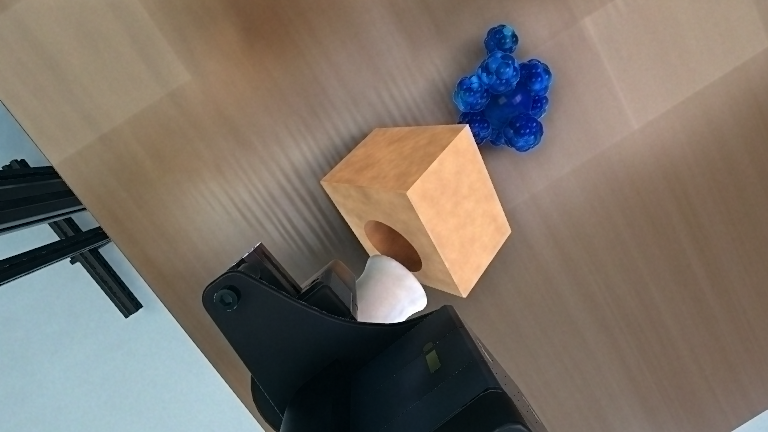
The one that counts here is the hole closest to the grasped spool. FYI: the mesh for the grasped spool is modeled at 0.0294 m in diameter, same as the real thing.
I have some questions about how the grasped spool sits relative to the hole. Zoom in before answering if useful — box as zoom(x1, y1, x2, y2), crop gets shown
zoom(340, 180, 520, 360)
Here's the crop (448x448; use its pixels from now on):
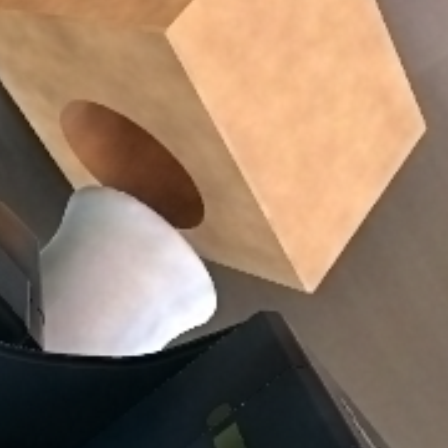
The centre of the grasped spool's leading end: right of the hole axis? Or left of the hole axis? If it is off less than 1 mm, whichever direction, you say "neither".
Right
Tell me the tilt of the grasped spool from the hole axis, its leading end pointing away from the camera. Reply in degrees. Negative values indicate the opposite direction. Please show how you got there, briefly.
If it were straight, the grasped spool would be seen about 70° from end-on
It's seen about 65° from end-on
Its back end leans 70 - 65 = 5° closer to the camera, so its leading end points farther from the camera
Answer: 5
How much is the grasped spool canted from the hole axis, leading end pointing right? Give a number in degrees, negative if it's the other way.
3
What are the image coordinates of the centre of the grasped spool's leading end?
(142, 252)
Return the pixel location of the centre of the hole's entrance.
(129, 166)
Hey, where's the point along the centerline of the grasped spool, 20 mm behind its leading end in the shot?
(62, 342)
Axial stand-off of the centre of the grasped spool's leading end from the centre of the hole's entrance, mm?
10.3 mm
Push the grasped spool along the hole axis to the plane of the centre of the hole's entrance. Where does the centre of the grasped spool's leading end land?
(178, 207)
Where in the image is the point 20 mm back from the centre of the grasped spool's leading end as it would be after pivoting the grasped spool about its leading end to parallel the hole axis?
(65, 348)
